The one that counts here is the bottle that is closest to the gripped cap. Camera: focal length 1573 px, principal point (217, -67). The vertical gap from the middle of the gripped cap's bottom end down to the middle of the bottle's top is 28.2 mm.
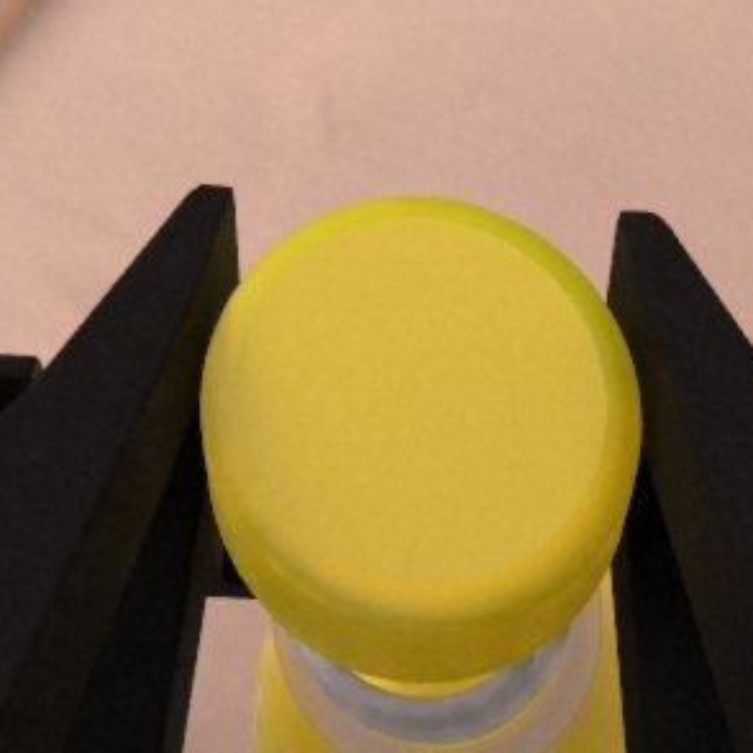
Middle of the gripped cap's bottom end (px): (414, 463)
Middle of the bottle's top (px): (417, 565)
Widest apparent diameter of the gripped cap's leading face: 424 px
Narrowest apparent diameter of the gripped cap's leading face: 403 px
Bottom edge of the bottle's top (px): (428, 720)
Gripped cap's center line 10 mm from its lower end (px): (416, 424)
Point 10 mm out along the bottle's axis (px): (405, 535)
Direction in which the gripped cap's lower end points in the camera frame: [0.09, 0.56, 0.83]
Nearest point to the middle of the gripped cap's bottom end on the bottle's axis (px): (379, 471)
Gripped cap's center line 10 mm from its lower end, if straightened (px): (399, 420)
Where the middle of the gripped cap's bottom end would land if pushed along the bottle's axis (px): (446, 558)
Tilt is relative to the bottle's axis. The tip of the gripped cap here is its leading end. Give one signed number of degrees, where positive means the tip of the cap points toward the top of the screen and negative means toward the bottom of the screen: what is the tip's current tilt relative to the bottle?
2
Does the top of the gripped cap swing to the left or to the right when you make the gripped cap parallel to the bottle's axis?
Left
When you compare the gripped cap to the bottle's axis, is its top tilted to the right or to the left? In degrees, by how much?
Right, 7°
